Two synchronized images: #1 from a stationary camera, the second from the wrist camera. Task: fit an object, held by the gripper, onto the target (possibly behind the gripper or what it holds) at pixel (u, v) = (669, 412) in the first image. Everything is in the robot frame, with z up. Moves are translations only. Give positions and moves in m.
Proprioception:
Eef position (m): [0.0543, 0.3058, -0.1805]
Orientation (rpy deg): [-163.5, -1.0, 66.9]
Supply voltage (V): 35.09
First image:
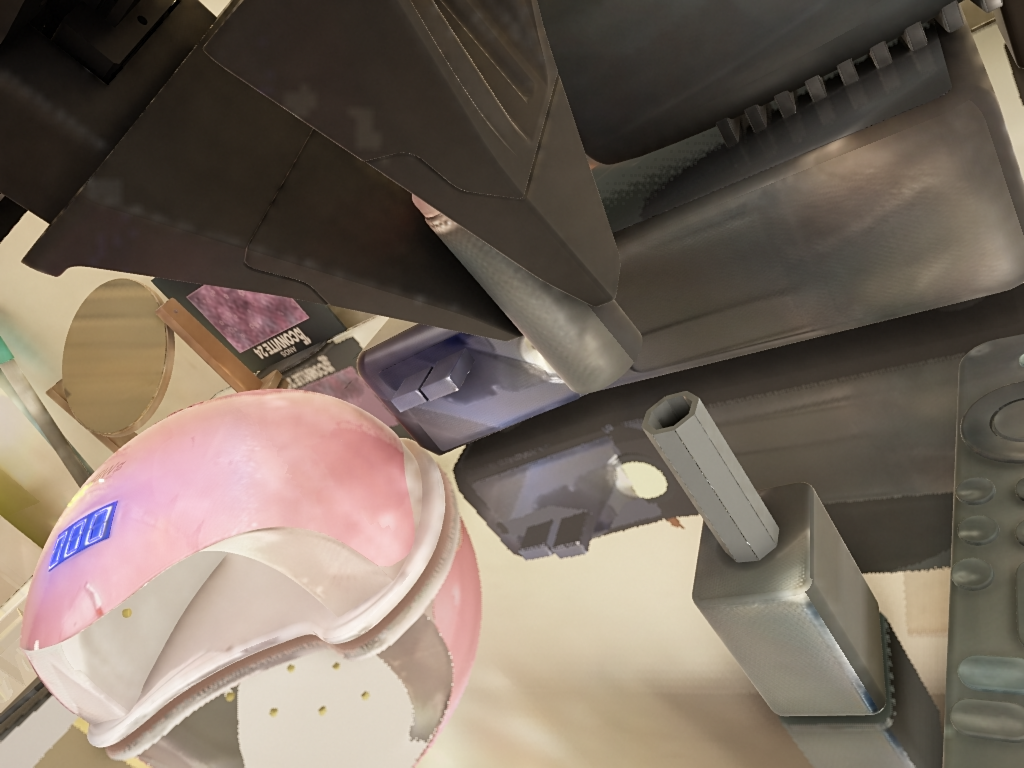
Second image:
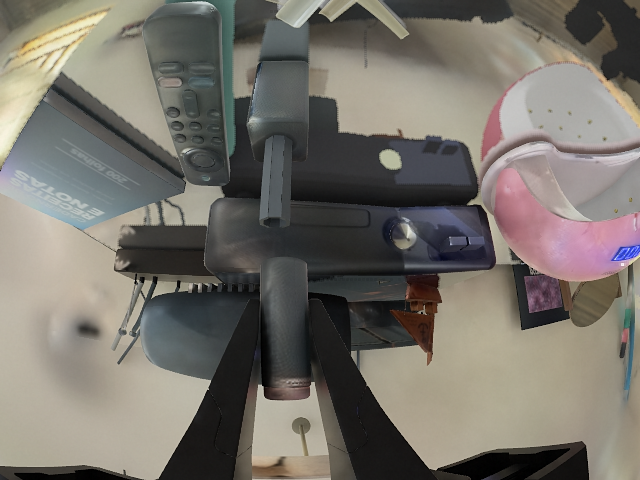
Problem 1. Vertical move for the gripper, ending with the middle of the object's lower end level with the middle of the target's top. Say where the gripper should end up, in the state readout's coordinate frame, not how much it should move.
[0.0543, 0.3058, -0.1989]
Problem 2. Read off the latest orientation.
[-163.5, -1.0, 66.9]
